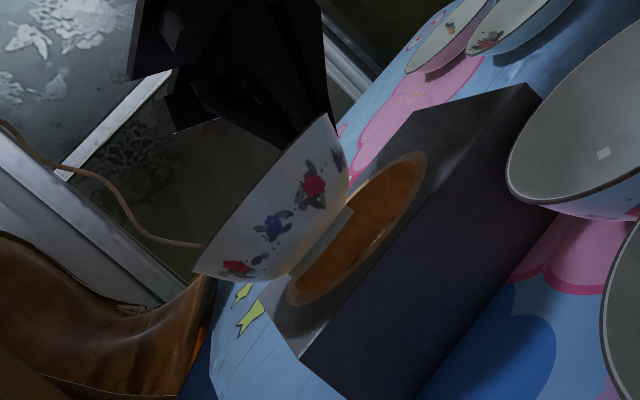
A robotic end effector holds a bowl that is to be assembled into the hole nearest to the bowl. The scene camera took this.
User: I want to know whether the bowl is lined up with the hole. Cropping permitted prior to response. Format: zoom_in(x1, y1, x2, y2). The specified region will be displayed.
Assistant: zoom_in(170, 80, 490, 400)
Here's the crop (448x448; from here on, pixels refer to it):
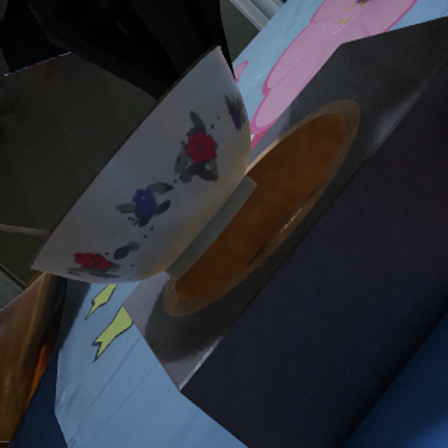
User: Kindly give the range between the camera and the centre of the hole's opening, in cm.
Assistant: 27.9 cm
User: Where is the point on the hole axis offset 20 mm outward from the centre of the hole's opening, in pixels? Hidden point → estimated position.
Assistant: (211, 163)
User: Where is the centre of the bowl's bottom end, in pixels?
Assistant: (216, 231)
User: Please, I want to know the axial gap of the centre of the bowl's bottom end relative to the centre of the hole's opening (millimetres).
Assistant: 6 mm
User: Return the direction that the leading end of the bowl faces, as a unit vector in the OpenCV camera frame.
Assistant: [0.77, 0.64, 0.01]
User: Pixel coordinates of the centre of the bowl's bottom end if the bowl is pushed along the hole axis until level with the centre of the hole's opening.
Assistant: (229, 243)
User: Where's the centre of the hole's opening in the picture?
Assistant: (257, 204)
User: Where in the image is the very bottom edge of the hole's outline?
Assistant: (176, 295)
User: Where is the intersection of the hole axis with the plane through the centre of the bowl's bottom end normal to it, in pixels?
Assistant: (244, 192)
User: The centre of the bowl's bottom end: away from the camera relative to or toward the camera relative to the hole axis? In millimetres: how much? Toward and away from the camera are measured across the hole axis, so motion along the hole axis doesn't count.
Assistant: Toward, 6 mm
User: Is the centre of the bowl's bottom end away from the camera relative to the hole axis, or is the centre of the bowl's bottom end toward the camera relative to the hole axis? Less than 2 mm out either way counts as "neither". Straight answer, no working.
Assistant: Toward
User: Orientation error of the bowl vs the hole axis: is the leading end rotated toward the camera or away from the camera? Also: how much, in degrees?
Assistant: Toward, 11°
